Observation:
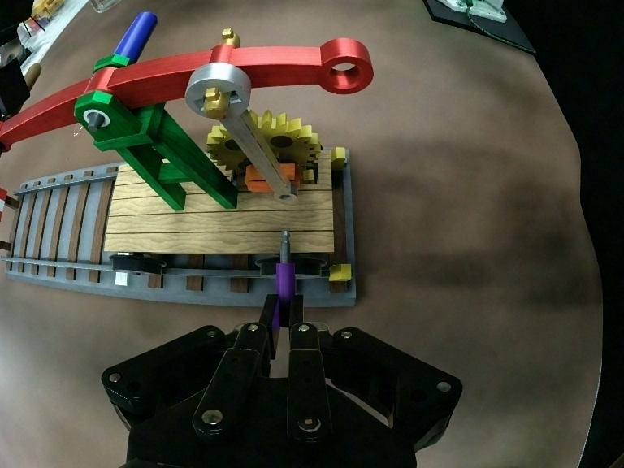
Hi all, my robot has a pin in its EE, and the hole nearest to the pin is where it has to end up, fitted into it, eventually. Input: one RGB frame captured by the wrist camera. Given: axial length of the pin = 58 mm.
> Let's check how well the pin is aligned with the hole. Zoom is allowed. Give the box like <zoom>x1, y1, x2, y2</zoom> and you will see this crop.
<zoom>230, 190, 350, 310</zoom>
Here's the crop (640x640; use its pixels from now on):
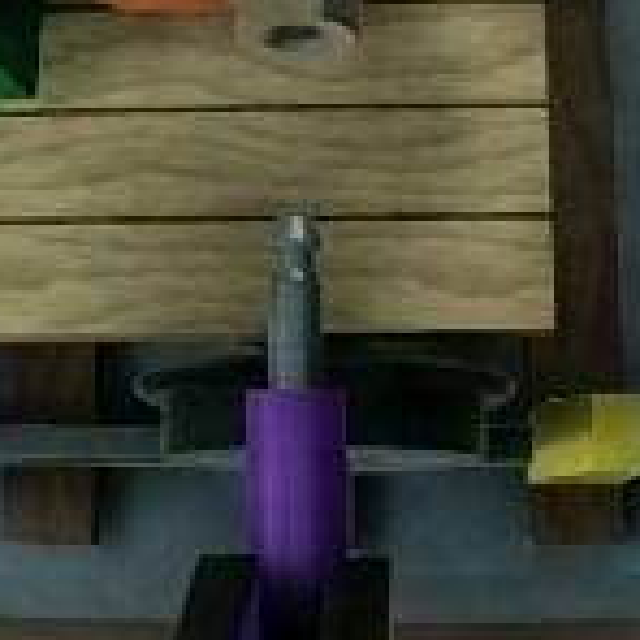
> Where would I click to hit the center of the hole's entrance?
[296, 37]
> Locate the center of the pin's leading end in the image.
[295, 218]
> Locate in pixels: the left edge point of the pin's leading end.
[272, 218]
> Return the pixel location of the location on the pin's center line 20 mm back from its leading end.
[296, 393]
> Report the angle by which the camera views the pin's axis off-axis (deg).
82
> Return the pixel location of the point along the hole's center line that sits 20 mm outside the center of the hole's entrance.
[294, 204]
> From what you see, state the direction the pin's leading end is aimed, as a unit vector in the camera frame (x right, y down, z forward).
[-0.01, -0.99, 0.13]
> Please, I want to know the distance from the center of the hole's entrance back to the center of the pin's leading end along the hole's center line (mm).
20.9
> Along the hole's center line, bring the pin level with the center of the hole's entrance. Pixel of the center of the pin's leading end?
[297, 46]
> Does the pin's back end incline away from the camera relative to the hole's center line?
yes
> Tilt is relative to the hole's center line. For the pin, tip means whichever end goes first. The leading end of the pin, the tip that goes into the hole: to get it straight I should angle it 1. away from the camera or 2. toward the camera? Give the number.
1
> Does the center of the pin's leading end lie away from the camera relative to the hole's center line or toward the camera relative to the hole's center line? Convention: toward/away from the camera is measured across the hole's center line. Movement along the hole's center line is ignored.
away
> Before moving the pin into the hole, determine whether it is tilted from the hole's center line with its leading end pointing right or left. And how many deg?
1° left
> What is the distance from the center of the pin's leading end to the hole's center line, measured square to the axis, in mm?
3.1
